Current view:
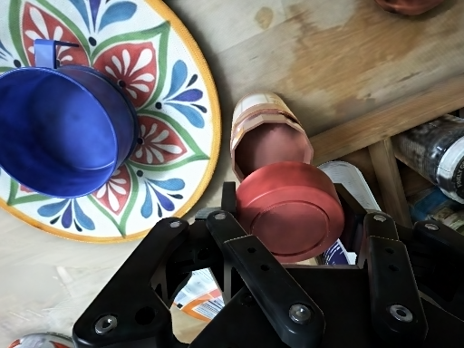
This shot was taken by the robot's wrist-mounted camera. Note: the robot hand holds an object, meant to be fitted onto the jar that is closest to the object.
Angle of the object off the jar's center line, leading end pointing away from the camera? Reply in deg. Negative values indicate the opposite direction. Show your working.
If it were straight, the object would be seen about 31° from end-on
It's seen about 43° from end-on
Its rear end leans 43 - 31 = 12° further from the camera, so its leading end points nearer to the camera
Answer: -12
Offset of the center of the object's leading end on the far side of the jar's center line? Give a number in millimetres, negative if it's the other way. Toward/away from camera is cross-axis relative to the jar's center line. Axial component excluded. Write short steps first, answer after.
Leading end at (283, 203), jar at (272, 160)
Gap along the axis ≈ 22.6 mm
Pushed straight on, it lands at (278, 185)
Its miss has a component of 26.3 px further from the camera
Scale that way ≈ 1.48 px/mm
Offset = 26.3 / 1.48 = 17.8 mm
Answer: +17.8
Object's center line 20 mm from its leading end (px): (289, 230)
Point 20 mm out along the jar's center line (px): (276, 173)
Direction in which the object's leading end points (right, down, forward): [0.00, -0.59, 0.81]
